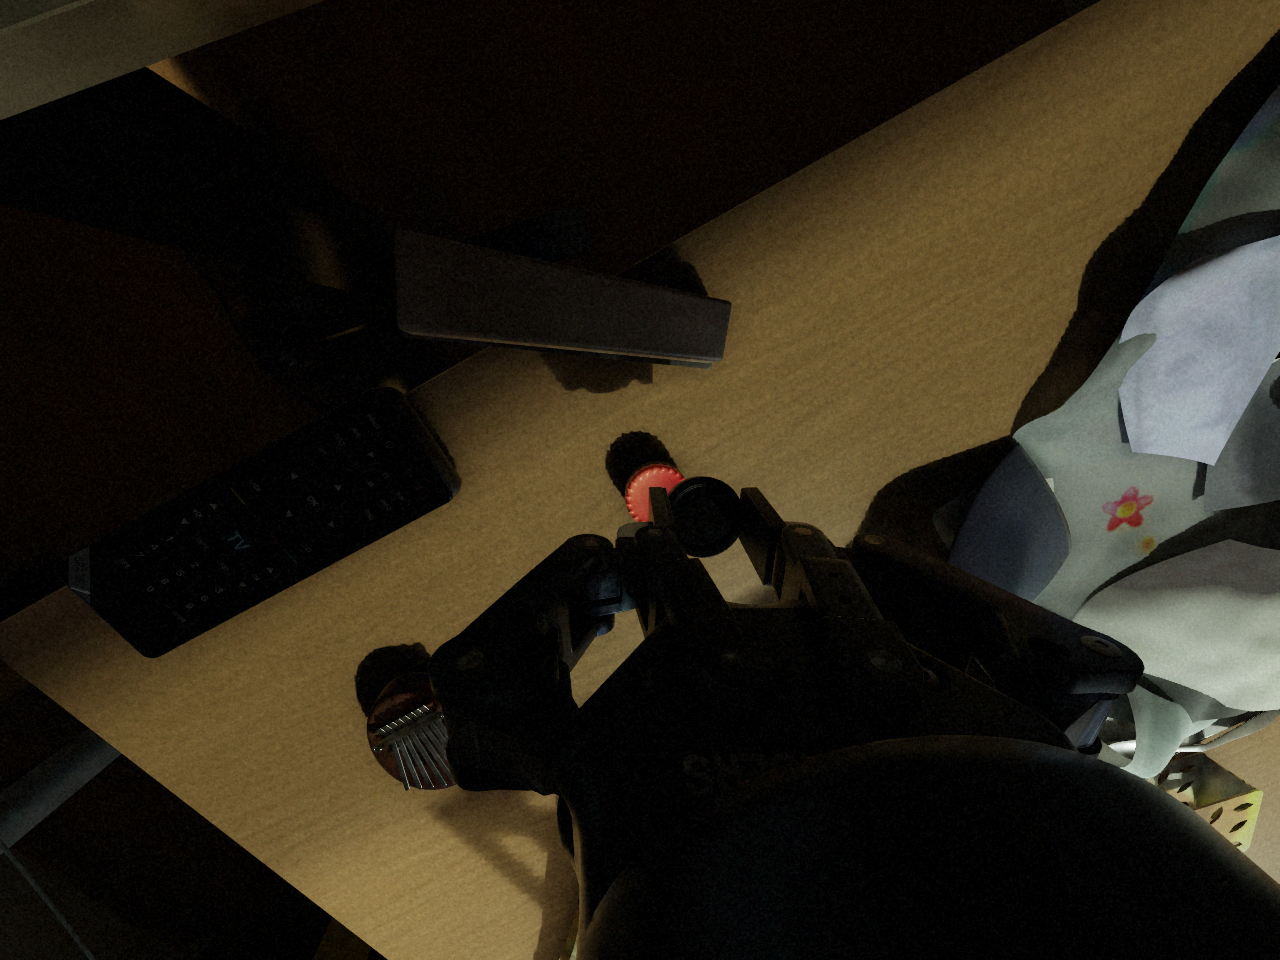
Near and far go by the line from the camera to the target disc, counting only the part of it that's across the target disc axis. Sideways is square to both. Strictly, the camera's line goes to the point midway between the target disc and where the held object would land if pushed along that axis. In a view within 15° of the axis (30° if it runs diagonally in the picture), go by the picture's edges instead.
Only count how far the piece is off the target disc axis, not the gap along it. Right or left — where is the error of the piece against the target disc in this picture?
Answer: Right

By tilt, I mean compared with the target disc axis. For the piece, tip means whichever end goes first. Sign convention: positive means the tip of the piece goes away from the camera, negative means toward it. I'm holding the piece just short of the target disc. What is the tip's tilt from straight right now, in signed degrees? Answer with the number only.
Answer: 13
